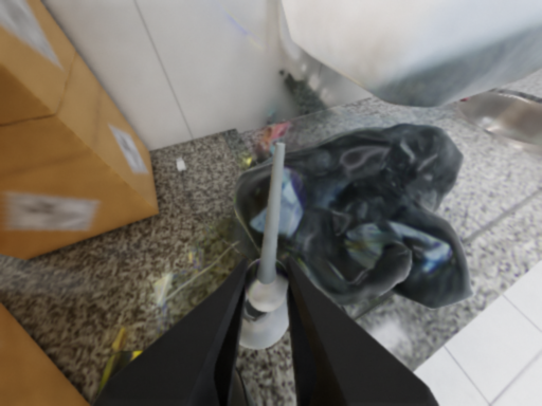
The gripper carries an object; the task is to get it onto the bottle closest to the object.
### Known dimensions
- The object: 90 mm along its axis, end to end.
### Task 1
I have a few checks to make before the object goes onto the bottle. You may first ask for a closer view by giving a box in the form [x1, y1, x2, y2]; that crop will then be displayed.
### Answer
[190, 220, 320, 350]
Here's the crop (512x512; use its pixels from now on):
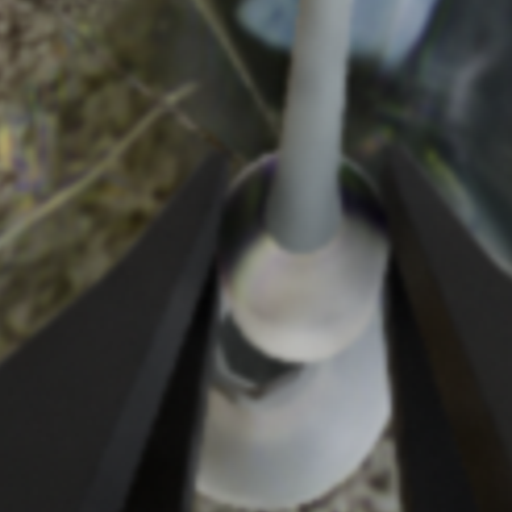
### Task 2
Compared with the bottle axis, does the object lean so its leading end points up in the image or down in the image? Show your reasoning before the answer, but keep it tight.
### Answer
Leading end at [302, 273]
50 mm back along its center line: [303, 115]
If it were straight, that would be at [298, 209]
The difference has a component of 95.8 px up in the image
At about 9.66 px/mm, that's 95.8 / 9.66 = 9.9 mm
Its tail end leans asin(9.9 / 50) = 11° that way, so its leading end points down in the image
Final answer: down
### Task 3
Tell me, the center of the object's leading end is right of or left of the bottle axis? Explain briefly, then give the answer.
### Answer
Leading end at [302, 273], bottle at [257, 330]
Gap along the axis ≈ 12.4 mm
Pushed straight on, it lands at [303, 282]
Its miss has a component of 44.7 px right
Scale that way ≈ 5.76 px/mm
Offset = 44.7 / 5.76 = 7.8 mm
Final answer: right
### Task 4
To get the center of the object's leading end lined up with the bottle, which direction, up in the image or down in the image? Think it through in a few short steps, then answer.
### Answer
Leading end at [302, 273], bottle at [257, 330]
Gap along the axis ≈ 12.4 mm
Pushed straight on, it lands at [303, 282]
Its miss has a component of 47.9 px up in the image
Scale that way ≈ 6.52 px/mm
Offset = 47.9 / 6.52 = 7.3 mm
Final answer: down
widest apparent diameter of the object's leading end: 165 px
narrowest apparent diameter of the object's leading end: 155 px
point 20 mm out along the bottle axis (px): [248, 321]
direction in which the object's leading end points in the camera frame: [-0.02, 0.70, 0.72]
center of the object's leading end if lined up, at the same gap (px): [252, 325]
